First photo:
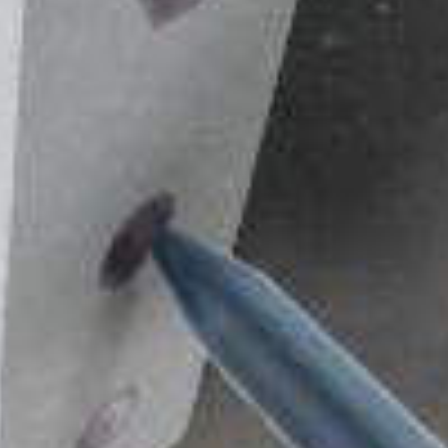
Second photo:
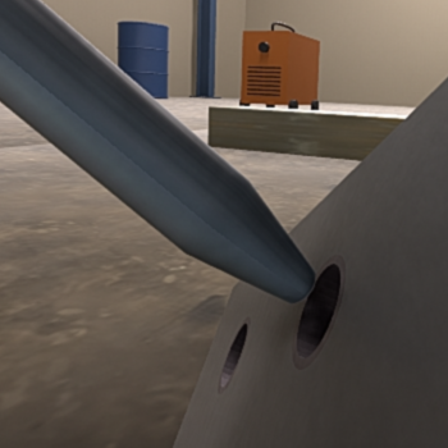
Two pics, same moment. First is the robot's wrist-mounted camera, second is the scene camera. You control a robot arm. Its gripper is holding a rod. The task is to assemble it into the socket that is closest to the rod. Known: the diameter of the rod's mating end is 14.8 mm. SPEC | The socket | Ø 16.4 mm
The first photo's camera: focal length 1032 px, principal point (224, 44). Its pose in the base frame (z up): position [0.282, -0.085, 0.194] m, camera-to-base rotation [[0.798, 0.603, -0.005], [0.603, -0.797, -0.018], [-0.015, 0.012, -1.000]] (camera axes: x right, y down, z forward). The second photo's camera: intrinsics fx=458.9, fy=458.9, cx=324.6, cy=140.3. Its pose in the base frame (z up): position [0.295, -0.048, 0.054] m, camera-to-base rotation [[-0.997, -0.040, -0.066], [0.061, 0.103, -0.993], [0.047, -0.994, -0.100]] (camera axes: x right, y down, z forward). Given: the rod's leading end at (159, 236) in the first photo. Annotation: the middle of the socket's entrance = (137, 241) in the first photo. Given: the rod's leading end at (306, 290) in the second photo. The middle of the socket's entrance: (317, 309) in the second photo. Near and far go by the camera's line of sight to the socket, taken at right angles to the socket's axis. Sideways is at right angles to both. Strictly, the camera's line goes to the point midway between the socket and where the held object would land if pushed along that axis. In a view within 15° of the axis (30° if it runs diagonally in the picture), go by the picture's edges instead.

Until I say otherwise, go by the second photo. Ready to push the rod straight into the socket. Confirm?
No. Swing the rod's tail end 16.2° down in the image, pivoting on its leading end. Move the rod 0.0020 m down in the image and 0.0048 m away from the camera. Then slide it straight in.
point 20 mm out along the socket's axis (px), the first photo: (227, 309)
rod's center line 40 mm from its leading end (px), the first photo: (320, 400)
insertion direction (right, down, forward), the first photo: [-0.77, -0.48, 0.41]
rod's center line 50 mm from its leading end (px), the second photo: (61, 84)
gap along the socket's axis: 0.0044 m
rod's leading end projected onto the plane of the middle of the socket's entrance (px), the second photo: (330, 300)
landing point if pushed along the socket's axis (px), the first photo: (139, 222)
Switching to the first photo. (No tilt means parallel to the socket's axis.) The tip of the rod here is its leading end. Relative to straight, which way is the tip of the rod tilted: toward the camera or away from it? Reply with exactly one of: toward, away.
away
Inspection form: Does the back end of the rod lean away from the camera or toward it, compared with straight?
The back end leans 14.6° toward the camera.
